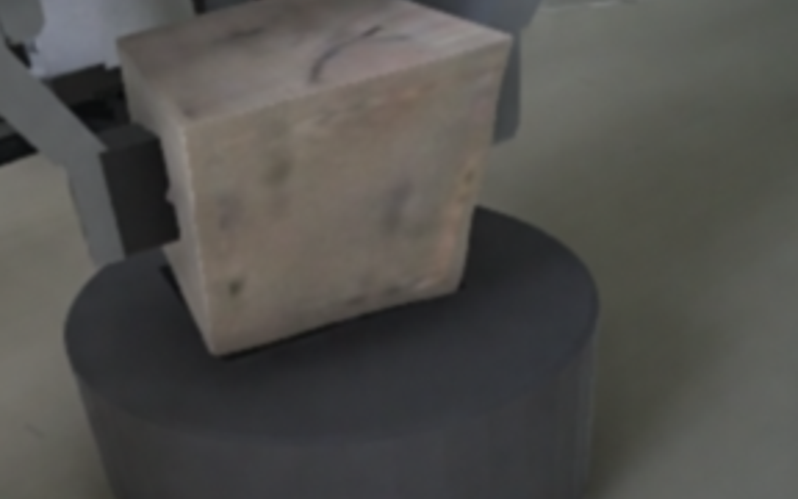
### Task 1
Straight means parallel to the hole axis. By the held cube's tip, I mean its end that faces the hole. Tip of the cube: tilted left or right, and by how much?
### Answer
Left by 5°
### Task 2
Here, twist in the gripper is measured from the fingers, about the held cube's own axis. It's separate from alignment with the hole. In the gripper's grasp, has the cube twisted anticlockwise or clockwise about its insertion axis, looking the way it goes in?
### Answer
Clockwise
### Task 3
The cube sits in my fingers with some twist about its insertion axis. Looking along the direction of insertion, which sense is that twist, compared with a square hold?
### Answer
Clockwise
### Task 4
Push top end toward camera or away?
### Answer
away
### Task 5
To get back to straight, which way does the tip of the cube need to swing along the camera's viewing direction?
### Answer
Toward the camera
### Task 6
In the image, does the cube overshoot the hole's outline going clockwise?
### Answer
Yes.
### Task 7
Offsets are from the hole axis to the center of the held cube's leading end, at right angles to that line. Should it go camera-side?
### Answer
No.
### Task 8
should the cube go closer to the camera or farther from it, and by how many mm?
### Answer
farther from the camera, 8.4 mm
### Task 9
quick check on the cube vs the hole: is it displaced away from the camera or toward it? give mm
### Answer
toward the camera, 8.4 mm
